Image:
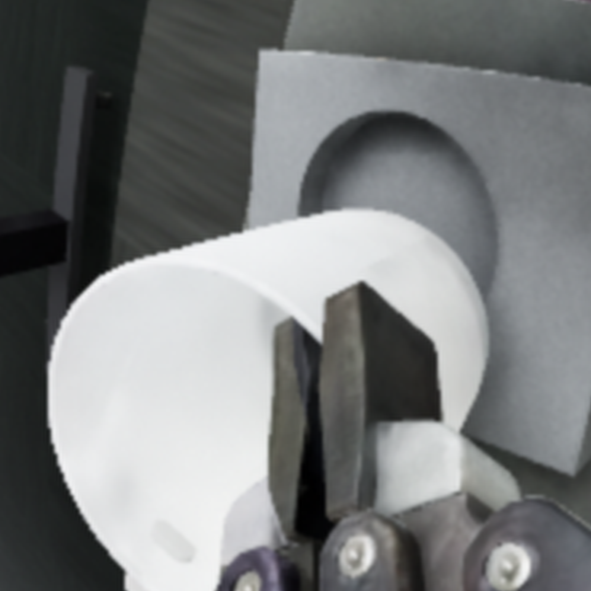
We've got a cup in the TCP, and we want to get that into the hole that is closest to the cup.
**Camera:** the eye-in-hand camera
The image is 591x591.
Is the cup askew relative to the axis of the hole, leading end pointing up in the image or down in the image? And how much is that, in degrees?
6° up

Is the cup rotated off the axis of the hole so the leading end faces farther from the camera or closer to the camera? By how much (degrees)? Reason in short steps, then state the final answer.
Leading end at (371, 328)
50 mm back along its center line: (287, 395)
If it were straight, that would be at (237, 384)
The difference has a component of 38.0 px closer to the camera
At about 3.09 px/mm, that's 38.0 / 3.09 = 12.3 mm
Its rear end leans asin(12.3 / 50) = 14° that way, so its leading end points farther from the camera
Answer: 14° farther

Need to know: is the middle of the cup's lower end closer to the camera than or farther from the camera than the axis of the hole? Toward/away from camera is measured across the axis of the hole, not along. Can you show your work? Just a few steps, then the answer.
Leading end at (371, 328), hole at (389, 231)
Gap along the axis ≈ 13.3 mm
Pushed straight in, it lands at (399, 317)
Its miss has a component of 17.8 px farther from the camera
Scale that way ≈ 2.9 px/mm
Offset = 17.8 / 2.9 = 6.1 mm
Answer: Farther
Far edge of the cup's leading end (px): (275, 361)
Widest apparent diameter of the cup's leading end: 240 px
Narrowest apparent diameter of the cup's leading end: 210 px
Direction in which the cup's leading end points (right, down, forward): [0.34, -0.28, 0.90]
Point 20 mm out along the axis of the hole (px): (344, 242)
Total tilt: 15°
